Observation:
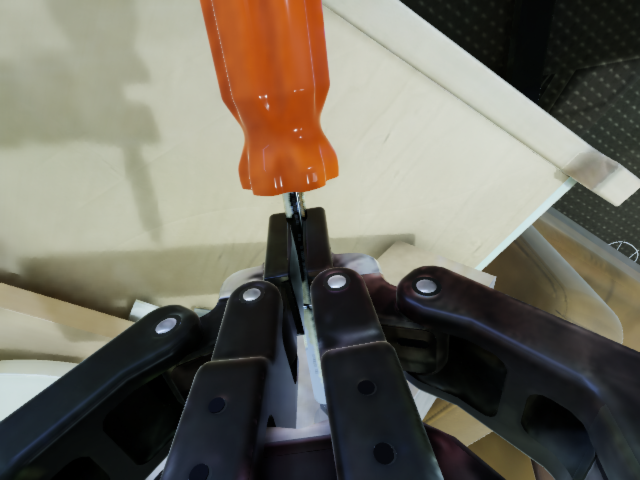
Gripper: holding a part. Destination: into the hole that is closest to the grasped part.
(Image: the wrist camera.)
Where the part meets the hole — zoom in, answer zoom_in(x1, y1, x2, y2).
zoom_in(270, 370, 370, 470)
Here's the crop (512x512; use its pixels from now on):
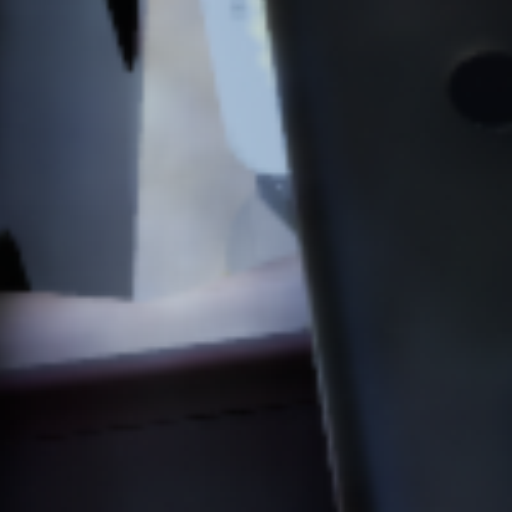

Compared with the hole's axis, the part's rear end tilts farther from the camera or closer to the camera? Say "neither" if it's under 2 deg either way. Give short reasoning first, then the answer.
If it were straight, the part would be seen about 28° from end-on
It's seen about 38° from end-on
Its rear end leans 38 - 28 = 10° farther from the camera, so its leading end points closer to the camera
Final answer: Farther

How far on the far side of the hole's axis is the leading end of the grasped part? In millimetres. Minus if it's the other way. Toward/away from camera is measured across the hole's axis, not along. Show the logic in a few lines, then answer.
Leading end at [302, 234], hole at [305, 247]
Gap along the axis ≈ 4.2 mm
Pushed straight in, it lands at [306, 259]
Its miss has a component of 11.8 px closer to the camera
Scale that way ≈ 11.74 px/mm
Offset = 11.8 / 11.74 = 1.0 mm
Final answer: -1.0

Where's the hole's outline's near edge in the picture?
[319, 329]
